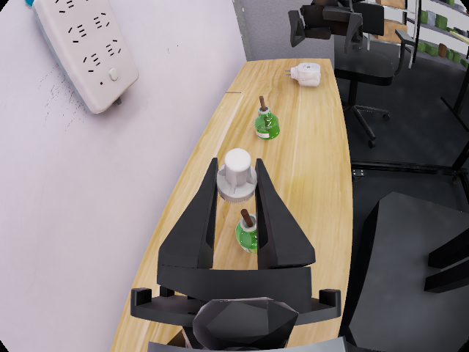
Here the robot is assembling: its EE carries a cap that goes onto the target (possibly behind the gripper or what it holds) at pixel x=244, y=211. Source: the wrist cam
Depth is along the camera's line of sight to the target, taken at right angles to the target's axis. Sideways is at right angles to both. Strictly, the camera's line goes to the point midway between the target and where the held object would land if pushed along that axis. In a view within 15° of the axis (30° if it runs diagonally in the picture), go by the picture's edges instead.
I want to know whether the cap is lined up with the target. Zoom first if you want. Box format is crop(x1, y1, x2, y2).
crop(170, 120, 270, 220)
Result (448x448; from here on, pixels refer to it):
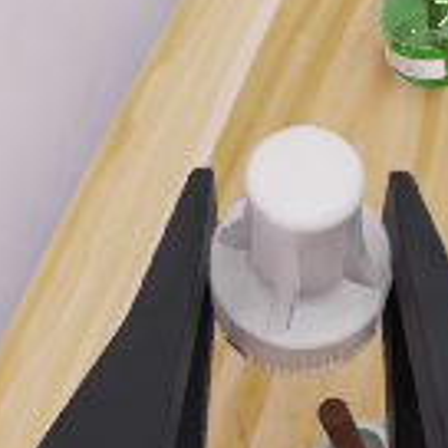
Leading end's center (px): [298, 290]
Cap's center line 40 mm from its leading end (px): [305, 176]
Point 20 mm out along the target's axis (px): [311, 368]
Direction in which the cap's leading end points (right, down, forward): [-0.01, 0.40, 0.92]
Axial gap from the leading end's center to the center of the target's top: 54 mm
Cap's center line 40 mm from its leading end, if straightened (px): [224, 125]
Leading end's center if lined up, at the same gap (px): [264, 271]
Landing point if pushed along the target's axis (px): [360, 428]

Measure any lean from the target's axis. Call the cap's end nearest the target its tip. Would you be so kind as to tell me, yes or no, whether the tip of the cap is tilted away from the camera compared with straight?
Yes

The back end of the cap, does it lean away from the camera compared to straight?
No

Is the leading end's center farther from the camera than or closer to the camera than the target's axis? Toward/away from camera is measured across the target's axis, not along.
Closer

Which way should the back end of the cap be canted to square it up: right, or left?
It should be canted left.
